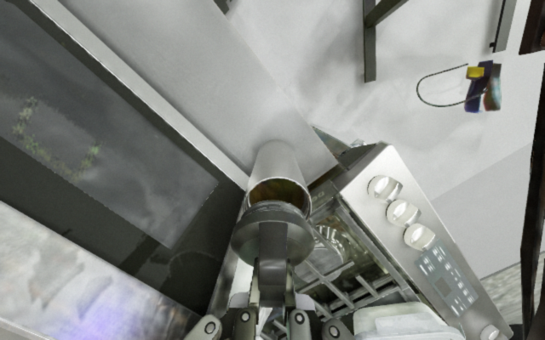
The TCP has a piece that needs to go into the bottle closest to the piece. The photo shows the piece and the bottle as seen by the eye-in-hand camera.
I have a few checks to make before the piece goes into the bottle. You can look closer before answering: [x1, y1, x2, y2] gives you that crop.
[150, 120, 370, 340]
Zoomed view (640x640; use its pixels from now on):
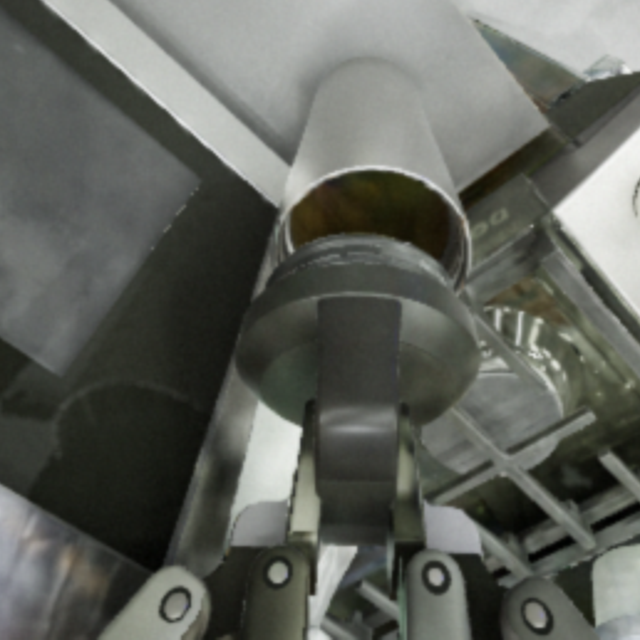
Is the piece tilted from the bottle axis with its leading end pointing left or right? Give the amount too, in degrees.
Right, 1 degree
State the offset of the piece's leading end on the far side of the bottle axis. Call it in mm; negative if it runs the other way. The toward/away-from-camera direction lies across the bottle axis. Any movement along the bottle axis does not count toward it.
7.7
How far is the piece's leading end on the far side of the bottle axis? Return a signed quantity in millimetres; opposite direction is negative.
7.7
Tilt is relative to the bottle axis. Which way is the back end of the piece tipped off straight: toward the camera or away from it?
The back end is tipped away from the camera.
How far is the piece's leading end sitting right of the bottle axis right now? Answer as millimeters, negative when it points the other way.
-4.6
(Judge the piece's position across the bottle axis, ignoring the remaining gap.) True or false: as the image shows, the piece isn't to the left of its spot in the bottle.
False
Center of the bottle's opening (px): [371, 258]
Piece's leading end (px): [358, 291]
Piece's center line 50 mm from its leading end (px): [356, 442]
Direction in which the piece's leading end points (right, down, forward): [0.01, -0.59, 0.80]
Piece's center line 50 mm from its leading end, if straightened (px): [358, 411]
